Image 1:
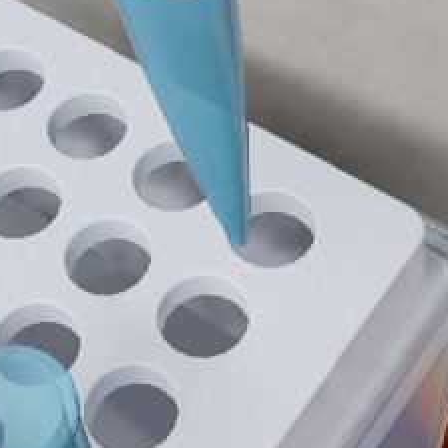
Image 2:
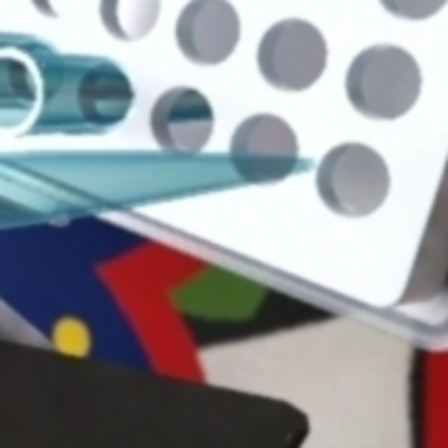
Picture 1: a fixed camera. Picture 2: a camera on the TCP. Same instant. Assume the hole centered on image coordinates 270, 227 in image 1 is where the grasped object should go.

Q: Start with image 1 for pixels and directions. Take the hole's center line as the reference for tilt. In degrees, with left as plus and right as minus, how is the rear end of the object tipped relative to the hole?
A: +2°
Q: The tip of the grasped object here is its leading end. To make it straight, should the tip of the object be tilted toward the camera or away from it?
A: The tip should be tilted 12° toward the camera.
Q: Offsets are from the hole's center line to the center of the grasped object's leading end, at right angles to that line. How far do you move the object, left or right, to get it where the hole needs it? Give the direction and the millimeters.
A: 2.8 mm right
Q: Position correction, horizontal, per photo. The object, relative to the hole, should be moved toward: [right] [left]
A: Right
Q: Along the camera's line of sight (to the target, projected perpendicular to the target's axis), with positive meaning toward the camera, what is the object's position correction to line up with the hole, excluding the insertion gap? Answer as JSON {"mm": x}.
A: {"mm": -2.6}
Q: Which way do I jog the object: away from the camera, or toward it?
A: away
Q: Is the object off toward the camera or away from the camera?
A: toward the camera
